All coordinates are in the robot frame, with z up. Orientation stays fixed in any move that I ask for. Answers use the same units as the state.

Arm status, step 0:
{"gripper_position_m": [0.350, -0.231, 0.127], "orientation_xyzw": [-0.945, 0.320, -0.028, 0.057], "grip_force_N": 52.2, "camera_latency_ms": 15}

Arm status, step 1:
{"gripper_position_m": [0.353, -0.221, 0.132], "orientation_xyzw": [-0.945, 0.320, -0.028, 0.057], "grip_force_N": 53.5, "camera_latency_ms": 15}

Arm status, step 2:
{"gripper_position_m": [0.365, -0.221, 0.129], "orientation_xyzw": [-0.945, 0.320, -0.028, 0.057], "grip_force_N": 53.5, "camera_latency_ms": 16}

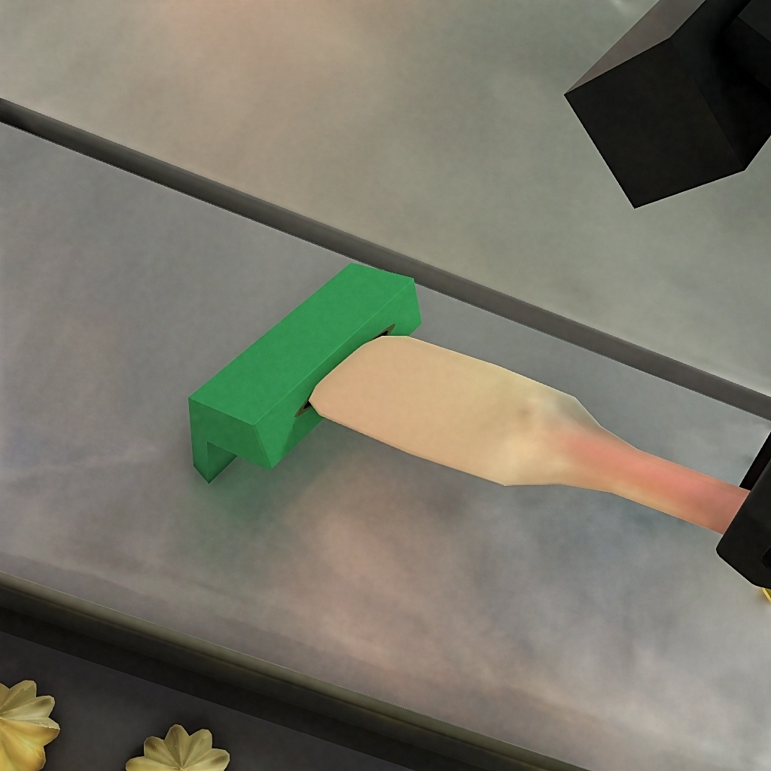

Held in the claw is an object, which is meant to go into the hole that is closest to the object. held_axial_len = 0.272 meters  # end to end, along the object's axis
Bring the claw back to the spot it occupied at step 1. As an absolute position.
[0.353, -0.221, 0.132]
